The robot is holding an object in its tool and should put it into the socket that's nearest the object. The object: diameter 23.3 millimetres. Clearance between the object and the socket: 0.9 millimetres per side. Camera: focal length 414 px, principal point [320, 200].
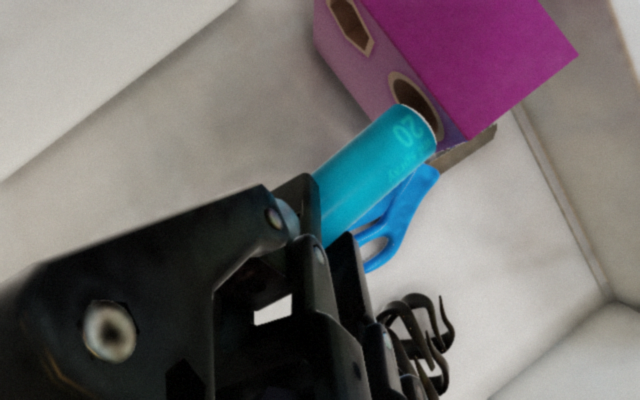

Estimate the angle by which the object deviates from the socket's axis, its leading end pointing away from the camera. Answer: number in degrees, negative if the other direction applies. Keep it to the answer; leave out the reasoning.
7
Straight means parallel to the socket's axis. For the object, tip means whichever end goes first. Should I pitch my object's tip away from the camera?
No.
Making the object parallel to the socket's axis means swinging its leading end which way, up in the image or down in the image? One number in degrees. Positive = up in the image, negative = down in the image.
-3
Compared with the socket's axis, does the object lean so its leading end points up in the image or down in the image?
Up
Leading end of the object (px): [416, 126]
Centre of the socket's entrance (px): [415, 107]
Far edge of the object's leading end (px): [406, 133]
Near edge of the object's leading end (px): [427, 118]
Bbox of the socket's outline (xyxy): [393, 78, 438, 134]
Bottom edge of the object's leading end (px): [435, 149]
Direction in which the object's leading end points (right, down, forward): [0.75, -0.64, 0.13]
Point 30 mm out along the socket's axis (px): [351, 157]
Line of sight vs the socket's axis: 71 degrees
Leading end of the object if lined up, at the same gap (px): [407, 113]
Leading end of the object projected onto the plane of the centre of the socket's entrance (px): [424, 120]
